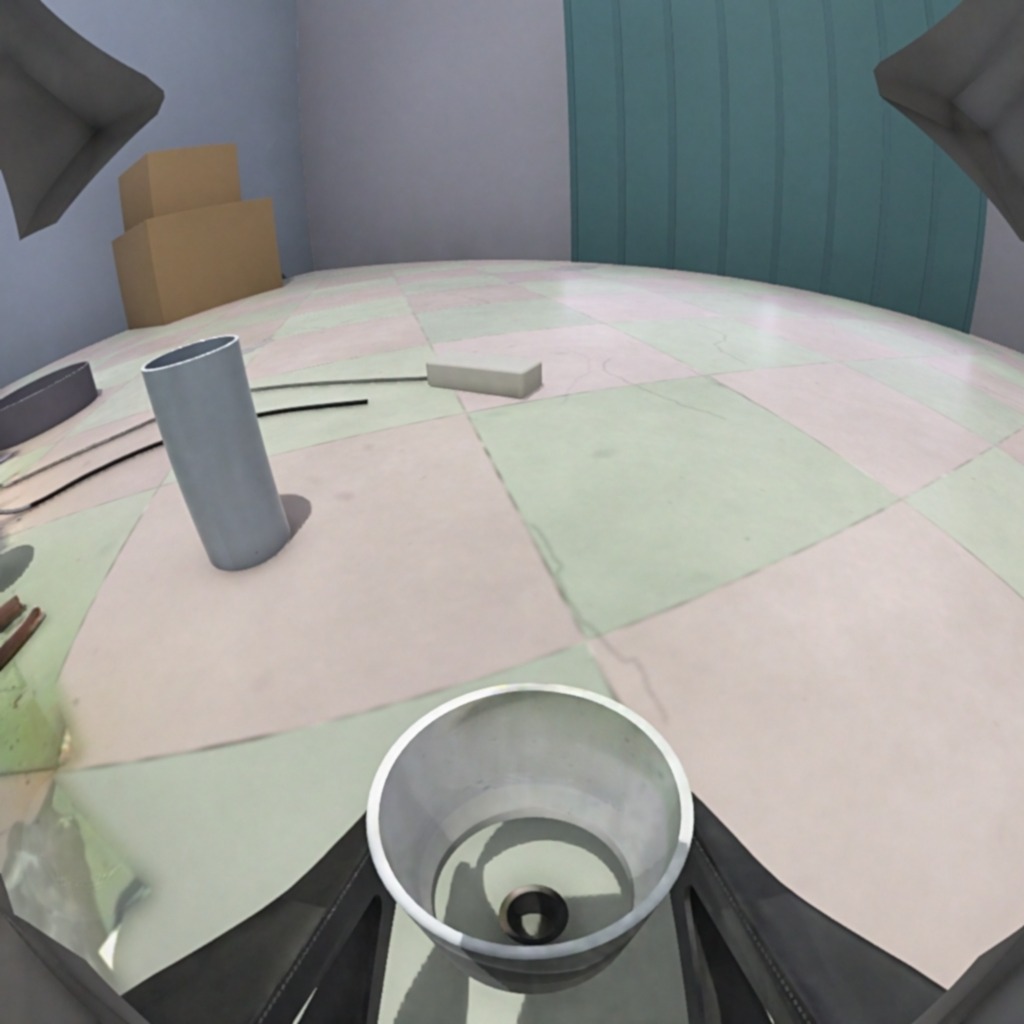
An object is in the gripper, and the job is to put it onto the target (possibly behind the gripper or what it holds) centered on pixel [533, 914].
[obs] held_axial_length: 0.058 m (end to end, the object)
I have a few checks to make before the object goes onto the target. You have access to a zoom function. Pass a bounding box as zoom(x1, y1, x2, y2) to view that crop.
zoom(330, 664, 690, 1024)
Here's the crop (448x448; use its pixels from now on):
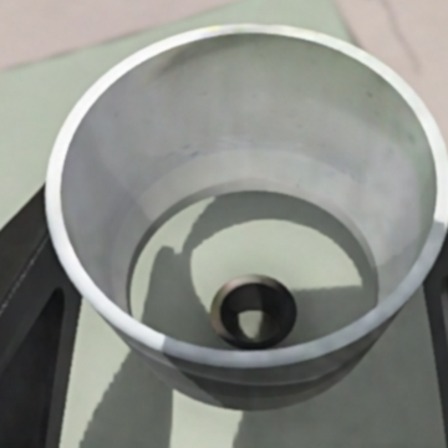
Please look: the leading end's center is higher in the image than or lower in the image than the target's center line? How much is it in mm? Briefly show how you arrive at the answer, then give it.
Leading end at (252, 291), target at (253, 311)
Gap along the axis ≈ 3.9 mm
Pushed straight on, it lands at (252, 294)
Its miss has a component of 16.6 px toward the top of the picture
Scale that way ≈ 4.25 px/mm
Offset = 16.6 / 4.25 = 3.9 mm
=> higher, 3.9 mm
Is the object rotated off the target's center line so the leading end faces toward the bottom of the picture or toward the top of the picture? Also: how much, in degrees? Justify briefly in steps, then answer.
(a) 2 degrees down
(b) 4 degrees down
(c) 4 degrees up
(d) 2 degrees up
Leading end at (252, 291)
50 mm back along its center line: (248, 196)
If it were straight, that would be at (252, 217)
The difference has a component of 21.7 px toward the top of the picture
At about 6.31 px/mm, that's 21.7 / 6.31 = 3.4 mm
Its tail end leans asin(3.4 / 50) = 4° that way, so its leading end points toward the bottom of the picture
=> b
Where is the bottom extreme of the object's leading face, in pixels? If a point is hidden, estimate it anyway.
(254, 411)
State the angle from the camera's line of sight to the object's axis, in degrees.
16 degrees
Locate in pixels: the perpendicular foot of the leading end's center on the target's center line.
(253, 308)
